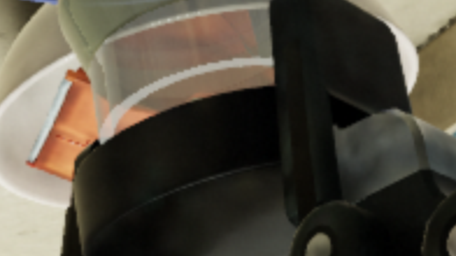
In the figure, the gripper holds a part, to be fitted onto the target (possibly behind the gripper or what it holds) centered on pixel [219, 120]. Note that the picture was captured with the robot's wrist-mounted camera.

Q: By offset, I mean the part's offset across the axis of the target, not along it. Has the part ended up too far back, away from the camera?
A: No
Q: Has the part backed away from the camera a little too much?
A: No
